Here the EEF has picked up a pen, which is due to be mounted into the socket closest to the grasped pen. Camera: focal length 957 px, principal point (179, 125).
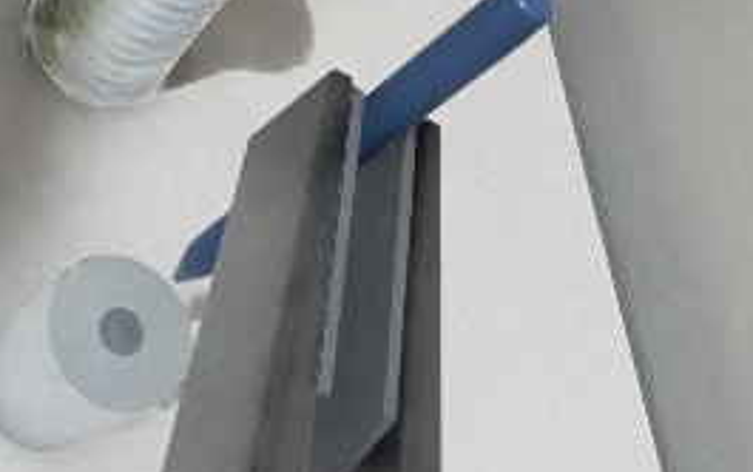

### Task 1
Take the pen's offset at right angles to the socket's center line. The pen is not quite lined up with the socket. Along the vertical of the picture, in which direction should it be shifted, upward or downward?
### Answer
Downward
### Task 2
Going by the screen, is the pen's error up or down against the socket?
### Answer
The error is up on the screen.
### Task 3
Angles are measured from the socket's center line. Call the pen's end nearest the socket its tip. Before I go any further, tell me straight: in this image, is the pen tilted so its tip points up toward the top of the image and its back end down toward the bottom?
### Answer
No
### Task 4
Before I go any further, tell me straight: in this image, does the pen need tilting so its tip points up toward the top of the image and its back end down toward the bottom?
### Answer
Yes
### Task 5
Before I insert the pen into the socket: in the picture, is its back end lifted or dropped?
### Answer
Lifted
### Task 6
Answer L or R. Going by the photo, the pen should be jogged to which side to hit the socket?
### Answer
R
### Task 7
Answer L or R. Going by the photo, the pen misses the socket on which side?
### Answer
L
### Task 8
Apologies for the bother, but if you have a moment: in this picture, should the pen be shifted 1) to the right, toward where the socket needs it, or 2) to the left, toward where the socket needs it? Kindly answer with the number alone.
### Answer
1
